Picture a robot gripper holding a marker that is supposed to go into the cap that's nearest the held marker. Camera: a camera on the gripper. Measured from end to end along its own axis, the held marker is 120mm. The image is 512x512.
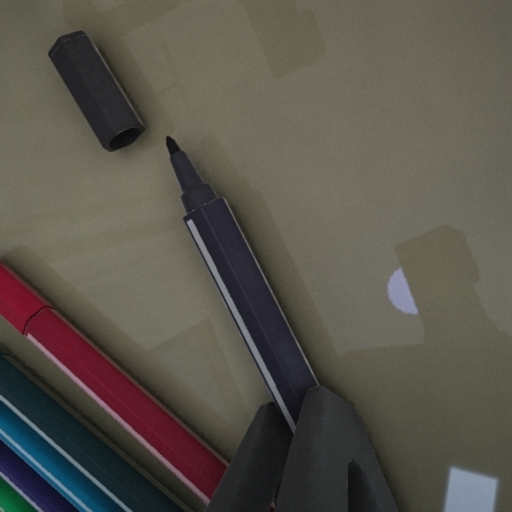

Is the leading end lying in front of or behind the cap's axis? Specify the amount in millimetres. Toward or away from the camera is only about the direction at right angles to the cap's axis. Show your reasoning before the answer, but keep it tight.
Leading end at (167, 135), cap at (124, 138)
Gap along the axis ≈ 7.6 mm
Pushed straight in, it lands at (149, 106)
Its miss has a component of 15.2 px toward the viewer
Scale that way ≈ 1.76 px/mm
Offset = 15.2 / 1.76 = 8.6 mm
Answer: 8.6 mm in front

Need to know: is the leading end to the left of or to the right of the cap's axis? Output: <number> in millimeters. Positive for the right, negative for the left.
8.4

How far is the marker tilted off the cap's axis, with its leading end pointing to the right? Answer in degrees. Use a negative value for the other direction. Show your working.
Leading end at (167, 135)
50 mm back along its center line: (271, 341)
If it were straight, that would be at (288, 334)
The difference has a component of 17.9 px to the left
At about 4.7 px/mm, that's 17.9 / 4.7 = 3.8 mm
Its back end leans asin(3.8 / 50) = 4° that way, so its leading end points to the right
Answer: 4

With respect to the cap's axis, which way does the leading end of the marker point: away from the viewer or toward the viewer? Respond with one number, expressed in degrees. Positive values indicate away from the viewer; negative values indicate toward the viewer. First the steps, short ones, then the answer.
If it were straight, the marker would be seen about 70° from end-on
It's seen about 75° from end-on
Its back end leans 75 - 70 = 5° away from the viewer, so its leading end points toward the viewer
Answer: -5
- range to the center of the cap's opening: 13.7 cm
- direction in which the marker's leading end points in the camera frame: [-0.45, -0.89, 0.01]
